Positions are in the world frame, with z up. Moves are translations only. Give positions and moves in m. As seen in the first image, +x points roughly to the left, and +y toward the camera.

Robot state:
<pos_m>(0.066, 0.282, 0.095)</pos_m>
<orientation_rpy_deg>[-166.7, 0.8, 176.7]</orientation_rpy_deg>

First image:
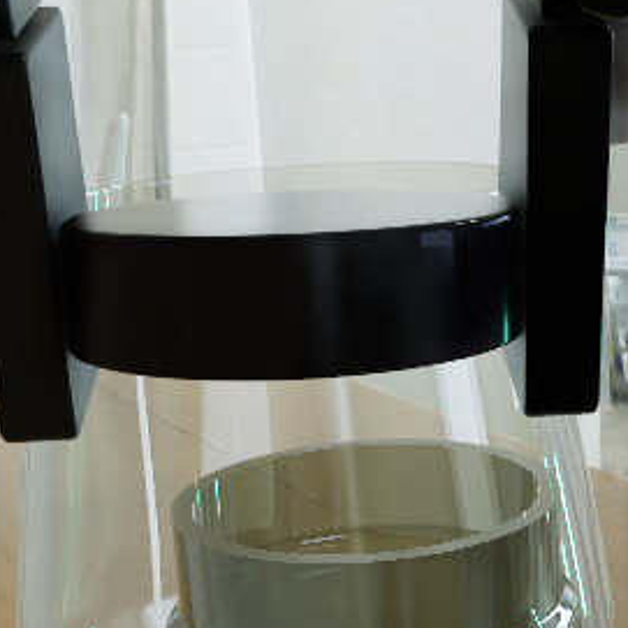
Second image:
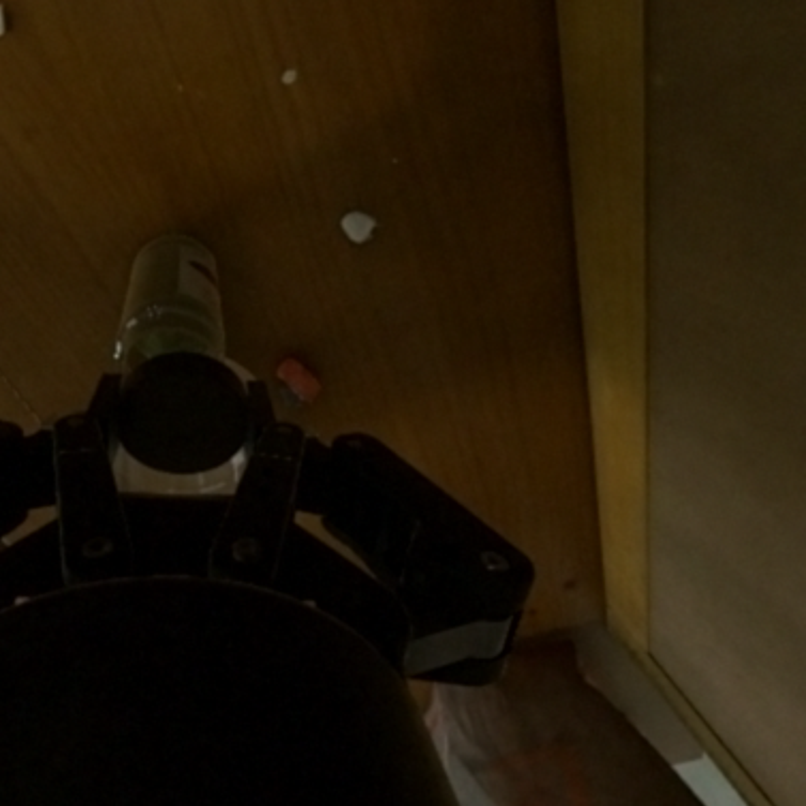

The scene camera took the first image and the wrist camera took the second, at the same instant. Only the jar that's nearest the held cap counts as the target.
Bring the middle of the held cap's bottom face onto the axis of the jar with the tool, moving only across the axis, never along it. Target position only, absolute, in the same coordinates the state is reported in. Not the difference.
(0.061, 0.284, 0.095)

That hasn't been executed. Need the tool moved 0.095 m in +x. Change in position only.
(0.095, 0.000, 0.000)
